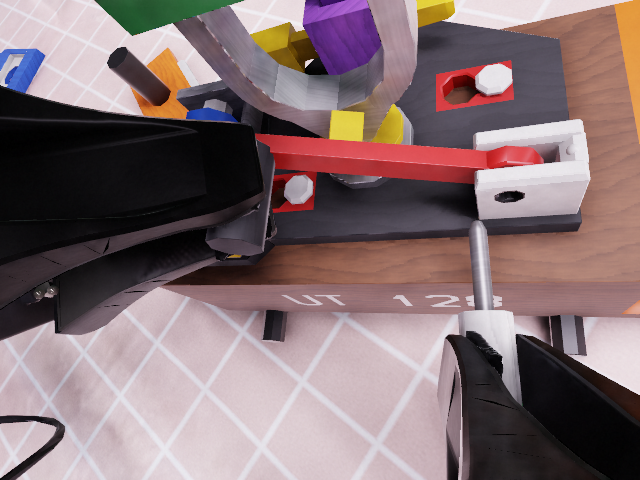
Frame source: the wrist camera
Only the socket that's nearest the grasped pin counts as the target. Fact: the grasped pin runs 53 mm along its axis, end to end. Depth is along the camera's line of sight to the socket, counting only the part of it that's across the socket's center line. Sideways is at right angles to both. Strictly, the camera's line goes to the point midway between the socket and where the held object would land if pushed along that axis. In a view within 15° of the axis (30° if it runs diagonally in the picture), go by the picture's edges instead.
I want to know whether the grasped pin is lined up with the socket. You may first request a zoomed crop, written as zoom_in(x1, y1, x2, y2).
zoom_in(410, 150, 570, 310)
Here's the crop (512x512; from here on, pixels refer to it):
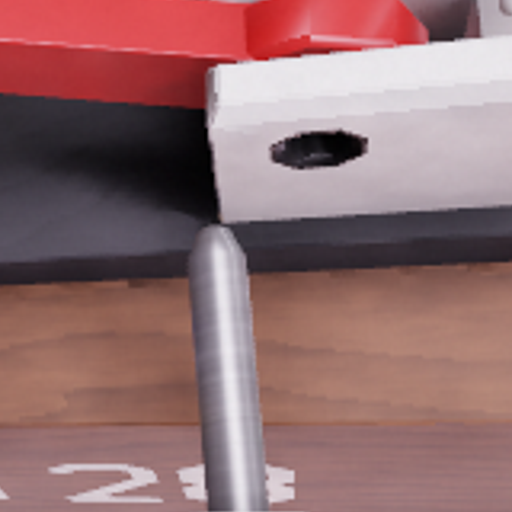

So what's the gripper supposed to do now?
Swing the grasped pin's back end 2° to the left and 5° nearer to the camera, pivoting on its leading end. Move the grasped pin 0.90 cm to the right. Then slide it straight in.
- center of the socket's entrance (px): (317, 149)
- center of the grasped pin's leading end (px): (213, 228)
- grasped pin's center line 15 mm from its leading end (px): (227, 391)
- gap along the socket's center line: 0.72 cm
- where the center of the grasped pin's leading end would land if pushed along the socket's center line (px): (210, 156)
